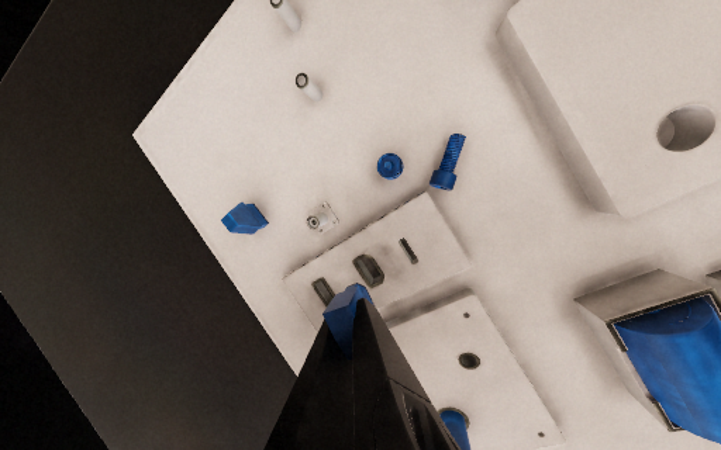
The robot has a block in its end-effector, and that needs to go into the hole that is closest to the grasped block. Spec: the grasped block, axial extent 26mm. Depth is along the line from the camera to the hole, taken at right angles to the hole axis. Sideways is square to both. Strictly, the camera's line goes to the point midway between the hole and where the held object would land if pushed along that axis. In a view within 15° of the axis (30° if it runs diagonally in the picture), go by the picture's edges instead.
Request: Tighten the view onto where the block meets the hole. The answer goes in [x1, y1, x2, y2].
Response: [270, 220, 420, 370]
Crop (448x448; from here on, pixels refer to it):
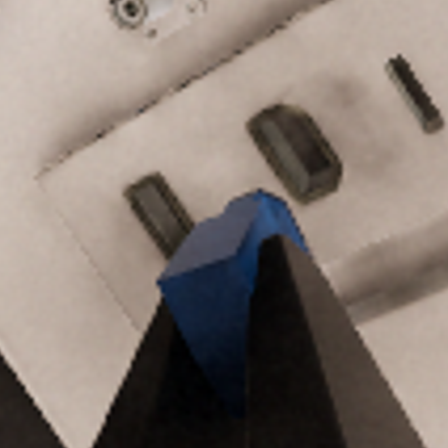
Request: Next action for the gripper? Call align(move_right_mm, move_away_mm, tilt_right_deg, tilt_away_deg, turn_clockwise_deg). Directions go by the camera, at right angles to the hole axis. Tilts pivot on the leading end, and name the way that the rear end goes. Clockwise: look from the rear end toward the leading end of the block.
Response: align(-2.7, -0.3, 1, 1, 0)
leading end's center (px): x=276, y=237
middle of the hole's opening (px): x=298, y=152
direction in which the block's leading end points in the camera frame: [0.24, -0.18, 0.95]
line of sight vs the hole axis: 26°
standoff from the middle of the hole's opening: 31.3 mm
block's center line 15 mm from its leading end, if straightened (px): x=253, y=293
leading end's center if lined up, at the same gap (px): x=262, y=228
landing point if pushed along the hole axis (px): x=309, y=158
